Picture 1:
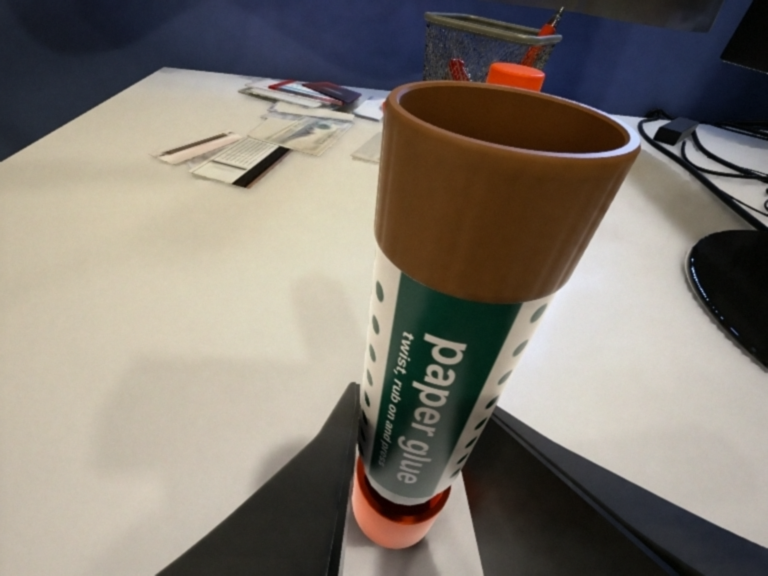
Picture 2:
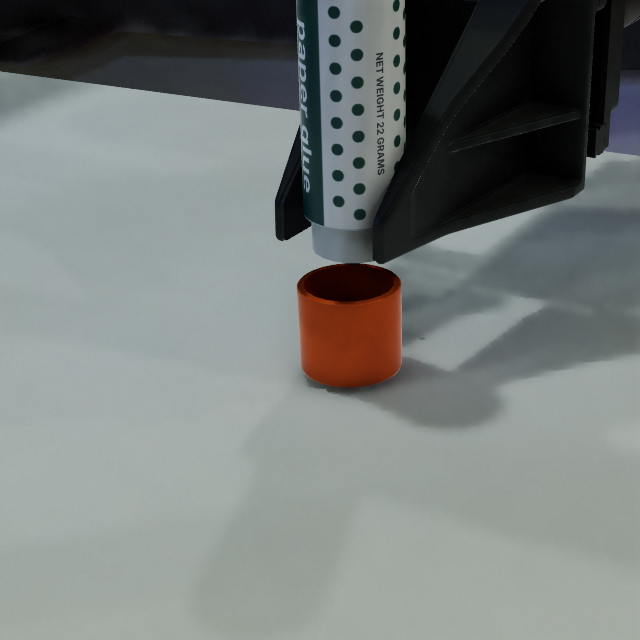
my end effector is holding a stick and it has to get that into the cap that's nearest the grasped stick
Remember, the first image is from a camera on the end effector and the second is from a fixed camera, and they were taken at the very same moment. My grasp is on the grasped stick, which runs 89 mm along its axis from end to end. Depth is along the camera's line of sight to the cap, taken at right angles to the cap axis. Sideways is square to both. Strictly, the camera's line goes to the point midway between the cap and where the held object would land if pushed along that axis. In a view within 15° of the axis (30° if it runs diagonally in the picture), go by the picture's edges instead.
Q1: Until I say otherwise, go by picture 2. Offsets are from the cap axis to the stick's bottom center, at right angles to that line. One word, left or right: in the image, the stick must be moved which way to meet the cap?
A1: left
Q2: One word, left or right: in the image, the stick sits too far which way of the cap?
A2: right
